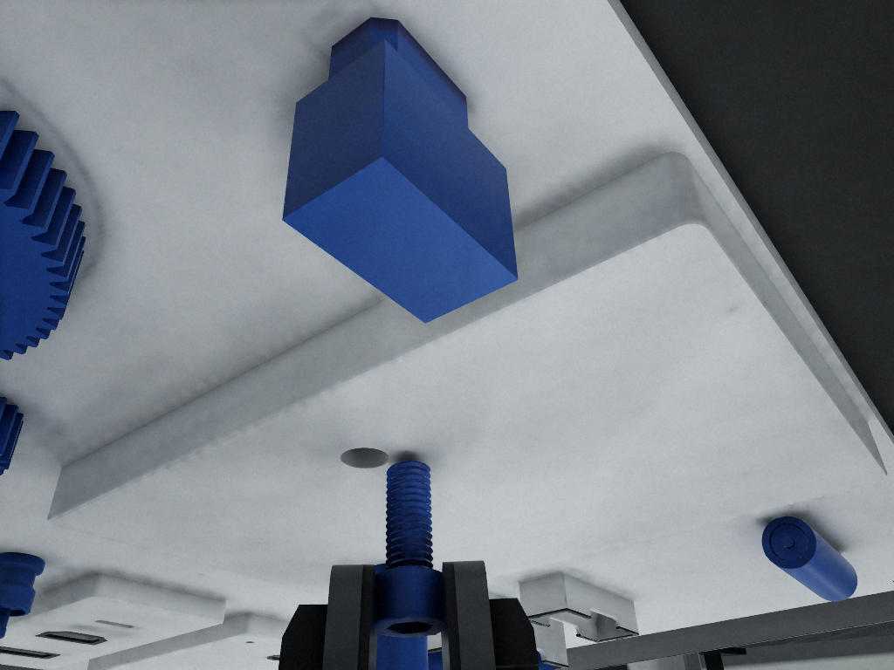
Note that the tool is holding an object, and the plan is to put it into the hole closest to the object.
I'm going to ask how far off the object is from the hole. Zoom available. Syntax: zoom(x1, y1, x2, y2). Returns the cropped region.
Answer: zoom(270, 410, 510, 650)
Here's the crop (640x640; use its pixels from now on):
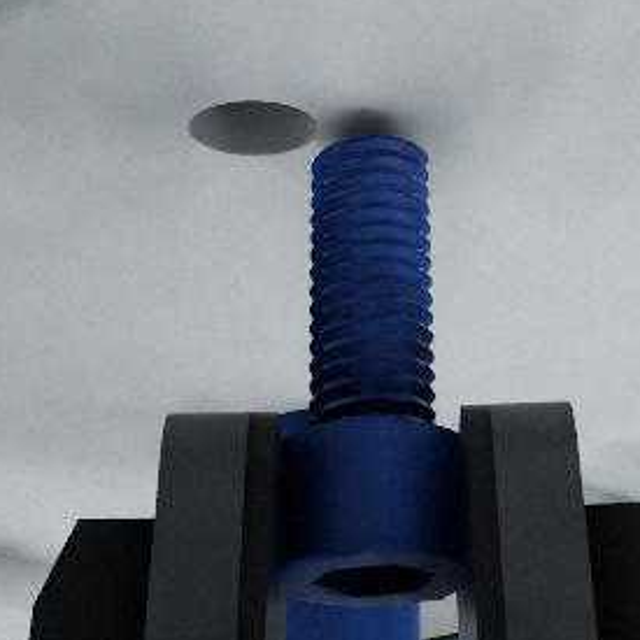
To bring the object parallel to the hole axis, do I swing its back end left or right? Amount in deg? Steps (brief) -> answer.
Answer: Leading end at (369, 158)
20 mm back along its center line: (368, 441)
If it were straight, that would be at (370, 445)
The difference has a component of 2.7 px left
At about 15.5 px/mm, that's 2.7 / 15.5 = 0.2 mm
Its back end leans asin(0.2 / 20) = 1° that way, so its leading end points right
Answer: Right, 1°
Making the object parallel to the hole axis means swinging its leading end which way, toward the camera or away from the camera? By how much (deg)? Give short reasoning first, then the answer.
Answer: If it were straight, the object would be seen about 66° from end-on
It's seen about 64° from end-on
Its back end leans 66 - 64 = 2° toward the camera, so its leading end points away from the camera
Answer: Toward, 2°
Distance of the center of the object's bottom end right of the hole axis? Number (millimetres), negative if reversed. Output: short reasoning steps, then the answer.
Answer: Leading end at (369, 158), hole at (253, 130)
Gap along the axis ≈ 2.3 mm
Pushed straight in, it lands at (369, 127)
Its miss has a component of 116.4 px right
Scale that way ≈ 14.11 px/mm
Offset = 116.4 / 14.11 = 8.2 mm
Answer: 8.2
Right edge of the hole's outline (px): (317, 130)
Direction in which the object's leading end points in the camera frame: [-0.03, -0.80, 0.59]
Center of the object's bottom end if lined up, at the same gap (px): (252, 160)
